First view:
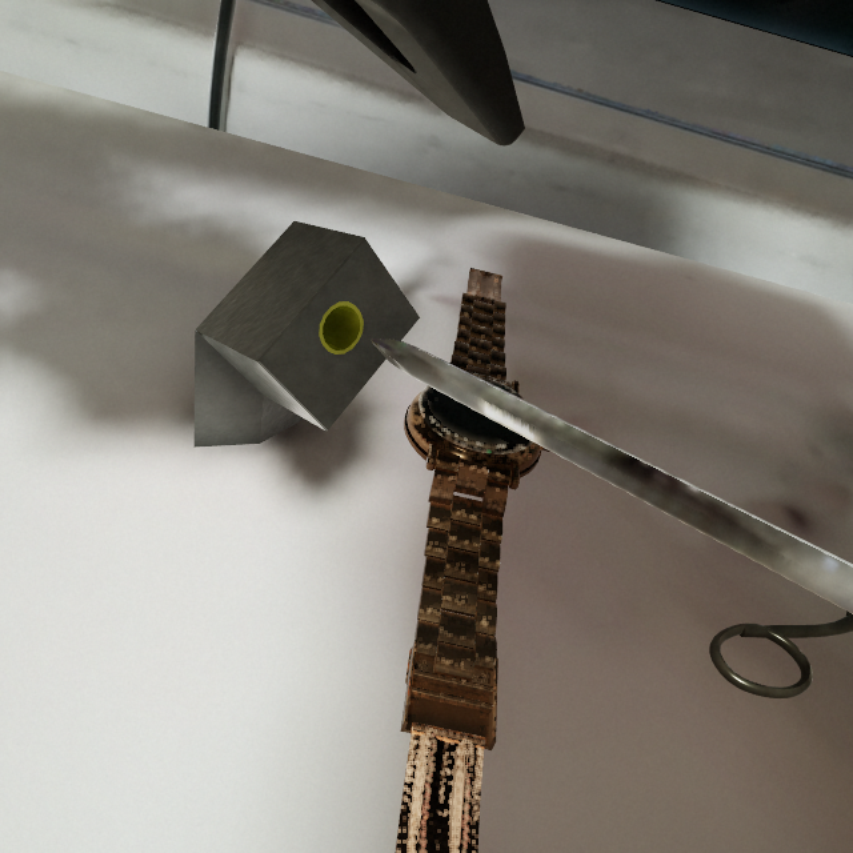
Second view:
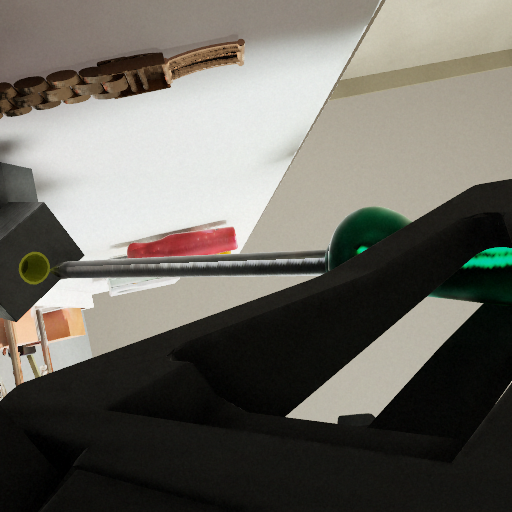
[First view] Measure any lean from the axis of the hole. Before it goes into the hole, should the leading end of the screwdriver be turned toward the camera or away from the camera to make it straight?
away

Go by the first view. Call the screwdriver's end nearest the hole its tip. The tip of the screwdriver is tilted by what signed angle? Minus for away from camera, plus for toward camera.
+3°

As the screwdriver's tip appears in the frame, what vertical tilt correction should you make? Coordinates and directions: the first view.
Tip tilted down
